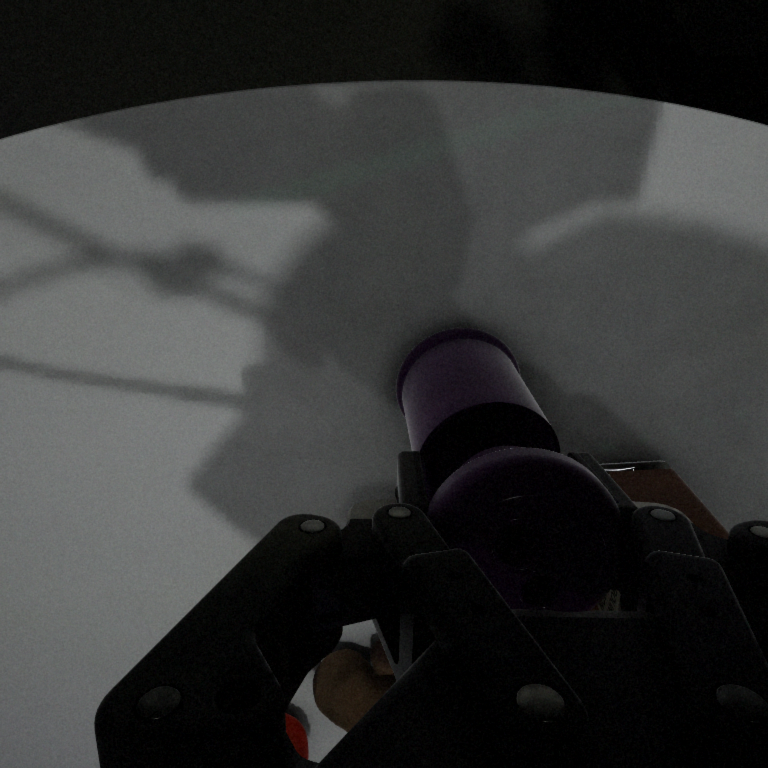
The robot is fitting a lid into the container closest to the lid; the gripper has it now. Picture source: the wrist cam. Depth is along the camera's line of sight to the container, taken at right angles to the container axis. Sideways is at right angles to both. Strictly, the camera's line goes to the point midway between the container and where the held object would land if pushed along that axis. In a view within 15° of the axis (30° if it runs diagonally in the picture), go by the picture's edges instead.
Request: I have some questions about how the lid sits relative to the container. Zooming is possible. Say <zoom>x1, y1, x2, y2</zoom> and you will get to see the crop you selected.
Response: <zoom>260, 280, 590, 610</zoom>
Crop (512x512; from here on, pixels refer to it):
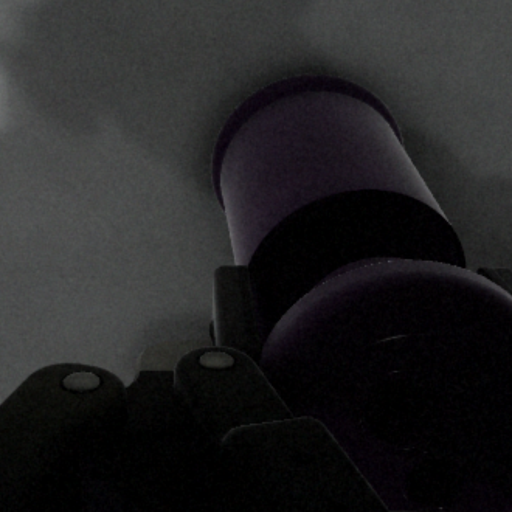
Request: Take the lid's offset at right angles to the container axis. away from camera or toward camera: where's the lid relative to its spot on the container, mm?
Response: toward camera, 1.6 mm
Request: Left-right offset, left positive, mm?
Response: -1.1 mm
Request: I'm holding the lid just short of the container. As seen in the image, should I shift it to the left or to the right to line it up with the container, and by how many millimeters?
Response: To the left, 1.1 mm
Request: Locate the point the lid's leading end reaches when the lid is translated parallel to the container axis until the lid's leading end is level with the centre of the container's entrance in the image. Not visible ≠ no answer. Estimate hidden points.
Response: [357, 280]
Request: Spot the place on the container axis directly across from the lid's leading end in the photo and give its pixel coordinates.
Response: [375, 342]
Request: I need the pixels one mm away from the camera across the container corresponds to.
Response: 4.3
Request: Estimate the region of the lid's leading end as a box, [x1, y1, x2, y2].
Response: [295, 257, 463, 404]
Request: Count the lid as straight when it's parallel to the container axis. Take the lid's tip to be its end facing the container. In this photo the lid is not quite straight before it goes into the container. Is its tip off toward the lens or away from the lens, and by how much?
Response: Away from the lens, 8°
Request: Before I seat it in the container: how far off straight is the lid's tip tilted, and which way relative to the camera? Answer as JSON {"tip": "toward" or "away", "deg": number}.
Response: {"tip": "away", "deg": 8}
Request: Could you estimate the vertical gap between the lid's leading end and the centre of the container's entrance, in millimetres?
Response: 16.1 mm
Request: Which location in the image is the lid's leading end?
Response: [378, 333]
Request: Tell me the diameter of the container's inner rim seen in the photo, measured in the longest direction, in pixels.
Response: 211 px
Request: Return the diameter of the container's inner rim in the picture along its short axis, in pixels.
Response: 169 px
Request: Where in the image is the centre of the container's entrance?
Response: [354, 288]
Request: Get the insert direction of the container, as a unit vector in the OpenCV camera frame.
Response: [-0.06, -0.45, 0.89]
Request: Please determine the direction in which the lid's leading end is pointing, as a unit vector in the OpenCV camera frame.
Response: [0.02, -0.34, 0.94]
